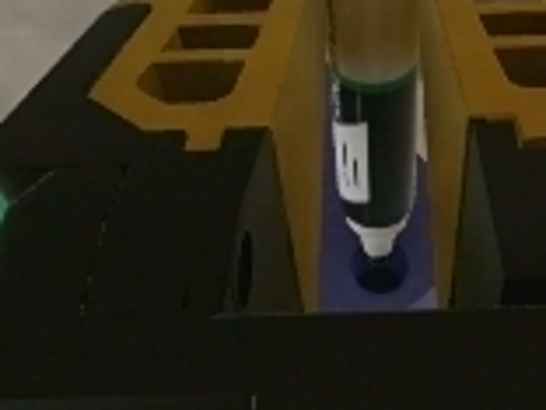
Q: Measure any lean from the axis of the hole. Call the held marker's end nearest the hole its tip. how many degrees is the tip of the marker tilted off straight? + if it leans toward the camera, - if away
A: +8°
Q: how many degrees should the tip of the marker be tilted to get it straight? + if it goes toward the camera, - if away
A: -8°
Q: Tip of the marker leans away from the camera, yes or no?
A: No
